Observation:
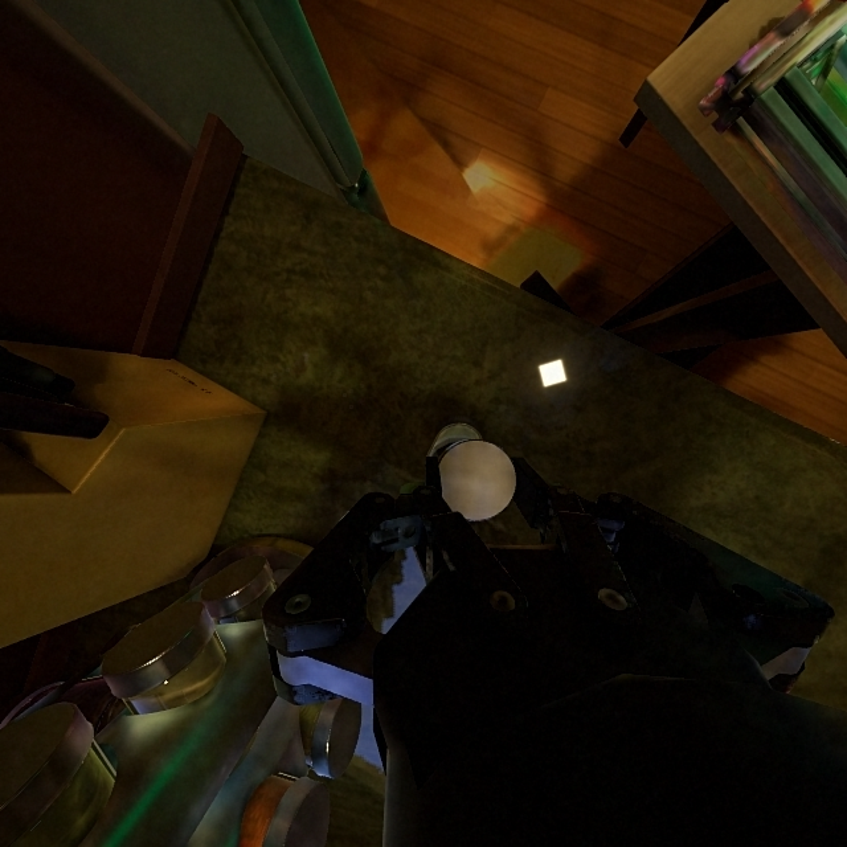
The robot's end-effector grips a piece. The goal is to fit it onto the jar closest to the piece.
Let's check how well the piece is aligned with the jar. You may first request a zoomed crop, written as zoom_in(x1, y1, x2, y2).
zoom_in(380, 400, 560, 580)
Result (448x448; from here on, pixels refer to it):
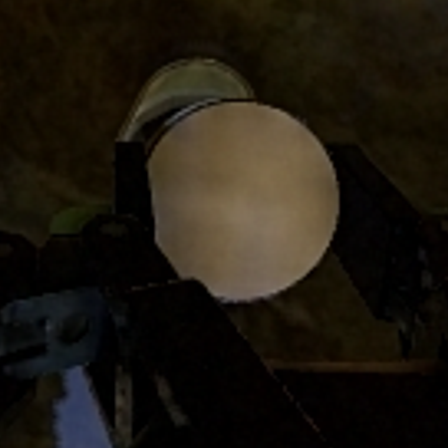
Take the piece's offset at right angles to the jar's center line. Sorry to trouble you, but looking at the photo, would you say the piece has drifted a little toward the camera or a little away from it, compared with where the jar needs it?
away
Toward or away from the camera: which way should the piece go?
Toward the camera
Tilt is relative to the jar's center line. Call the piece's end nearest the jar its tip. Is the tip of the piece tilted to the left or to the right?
The tip is tilted to the left.
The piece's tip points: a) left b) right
a
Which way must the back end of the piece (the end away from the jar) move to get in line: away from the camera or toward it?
Away from the camera
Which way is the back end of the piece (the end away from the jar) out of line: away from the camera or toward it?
Toward it
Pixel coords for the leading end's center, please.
(229,193)
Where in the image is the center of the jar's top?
(192,179)
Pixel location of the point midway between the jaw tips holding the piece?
(226,176)
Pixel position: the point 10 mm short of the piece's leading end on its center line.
(237,198)
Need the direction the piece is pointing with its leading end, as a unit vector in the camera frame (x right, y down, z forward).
[0.00, 0.09, 1.00]
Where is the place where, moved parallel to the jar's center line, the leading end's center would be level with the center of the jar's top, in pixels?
(228,185)
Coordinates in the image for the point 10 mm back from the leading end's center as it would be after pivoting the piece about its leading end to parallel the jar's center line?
(231,207)
